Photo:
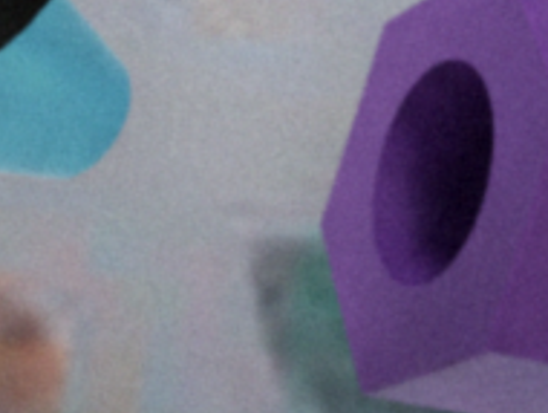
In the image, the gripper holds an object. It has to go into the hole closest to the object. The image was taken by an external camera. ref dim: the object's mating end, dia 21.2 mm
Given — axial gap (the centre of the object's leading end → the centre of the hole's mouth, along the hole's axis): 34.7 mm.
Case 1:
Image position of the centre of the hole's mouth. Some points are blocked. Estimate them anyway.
(430, 171)
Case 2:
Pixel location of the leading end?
(95, 123)
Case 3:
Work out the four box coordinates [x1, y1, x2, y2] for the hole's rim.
[372, 59, 493, 287]
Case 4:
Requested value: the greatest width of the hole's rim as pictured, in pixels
232
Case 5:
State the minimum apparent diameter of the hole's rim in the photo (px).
111
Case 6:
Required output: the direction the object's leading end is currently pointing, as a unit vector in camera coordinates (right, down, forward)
[0.67, 0.47, 0.58]
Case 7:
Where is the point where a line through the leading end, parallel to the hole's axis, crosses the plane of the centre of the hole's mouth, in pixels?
(433, 202)
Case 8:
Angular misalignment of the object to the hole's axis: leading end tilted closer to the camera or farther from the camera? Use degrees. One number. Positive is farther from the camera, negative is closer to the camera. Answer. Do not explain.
9
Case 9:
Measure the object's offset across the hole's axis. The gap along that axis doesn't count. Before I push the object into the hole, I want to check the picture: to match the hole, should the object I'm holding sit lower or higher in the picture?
higher
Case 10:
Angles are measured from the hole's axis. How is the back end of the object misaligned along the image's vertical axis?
Tilted up
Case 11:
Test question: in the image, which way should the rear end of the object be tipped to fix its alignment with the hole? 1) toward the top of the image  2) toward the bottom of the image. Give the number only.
2
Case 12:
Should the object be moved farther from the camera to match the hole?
Yes
